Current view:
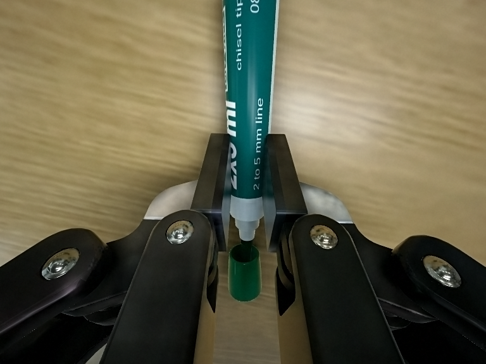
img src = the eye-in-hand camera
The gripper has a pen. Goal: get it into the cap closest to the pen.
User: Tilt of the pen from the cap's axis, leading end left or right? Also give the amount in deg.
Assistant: left, 1°
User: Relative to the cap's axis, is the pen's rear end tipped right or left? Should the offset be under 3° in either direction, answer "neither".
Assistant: neither
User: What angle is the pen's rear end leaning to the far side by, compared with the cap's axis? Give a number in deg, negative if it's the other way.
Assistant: -1
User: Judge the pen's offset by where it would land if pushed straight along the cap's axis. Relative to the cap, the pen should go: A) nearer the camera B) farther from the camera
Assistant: B
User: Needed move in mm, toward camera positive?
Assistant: -1.8 mm
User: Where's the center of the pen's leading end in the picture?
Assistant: (248, 246)
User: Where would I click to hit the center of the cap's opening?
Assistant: (244, 252)
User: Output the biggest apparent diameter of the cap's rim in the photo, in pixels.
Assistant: 26 px
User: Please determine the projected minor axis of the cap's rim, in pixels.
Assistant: 18 px
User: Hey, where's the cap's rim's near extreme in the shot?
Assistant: (244, 262)
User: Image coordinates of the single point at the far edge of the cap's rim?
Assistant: (244, 244)
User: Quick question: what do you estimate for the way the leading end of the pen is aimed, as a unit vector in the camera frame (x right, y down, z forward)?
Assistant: [-0.01, 0.94, 0.35]
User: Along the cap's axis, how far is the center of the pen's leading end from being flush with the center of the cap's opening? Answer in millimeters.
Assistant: 5.3 mm
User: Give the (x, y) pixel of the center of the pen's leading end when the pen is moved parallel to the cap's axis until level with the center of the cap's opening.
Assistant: (248, 255)
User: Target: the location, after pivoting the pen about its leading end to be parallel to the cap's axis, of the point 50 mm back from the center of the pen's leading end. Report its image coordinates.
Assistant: (247, 145)
